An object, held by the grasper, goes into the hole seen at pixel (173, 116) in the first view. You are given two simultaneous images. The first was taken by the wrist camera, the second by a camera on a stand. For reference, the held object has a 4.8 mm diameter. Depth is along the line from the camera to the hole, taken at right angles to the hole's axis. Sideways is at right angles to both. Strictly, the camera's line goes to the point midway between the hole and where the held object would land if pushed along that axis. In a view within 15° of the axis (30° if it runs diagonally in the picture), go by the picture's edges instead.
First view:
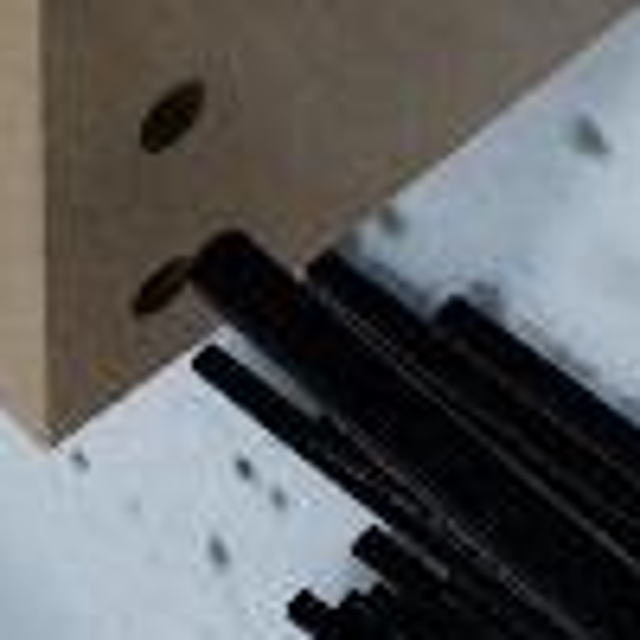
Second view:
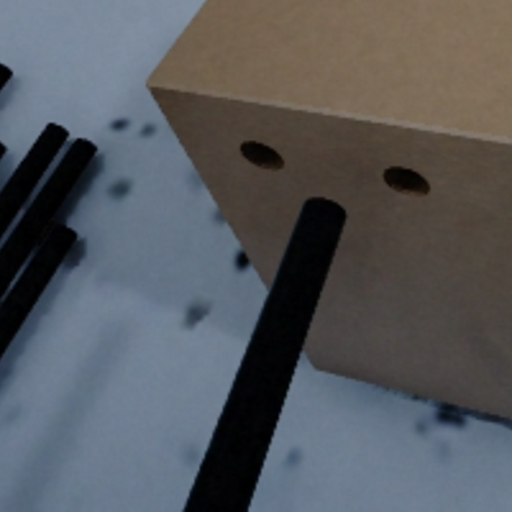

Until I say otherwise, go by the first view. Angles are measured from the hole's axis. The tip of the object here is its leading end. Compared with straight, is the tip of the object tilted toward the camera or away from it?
The tip is tilted 9° away from the camera.
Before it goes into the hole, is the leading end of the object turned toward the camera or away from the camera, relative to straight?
away
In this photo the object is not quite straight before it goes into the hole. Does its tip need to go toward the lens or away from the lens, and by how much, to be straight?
Toward the lens, 9°
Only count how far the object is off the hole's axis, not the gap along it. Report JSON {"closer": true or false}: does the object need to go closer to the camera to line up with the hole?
{"closer": true}
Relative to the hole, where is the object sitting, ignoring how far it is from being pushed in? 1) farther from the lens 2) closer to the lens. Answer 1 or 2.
1
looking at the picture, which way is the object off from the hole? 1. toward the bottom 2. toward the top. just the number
1
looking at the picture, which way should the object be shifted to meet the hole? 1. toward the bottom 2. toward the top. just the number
2
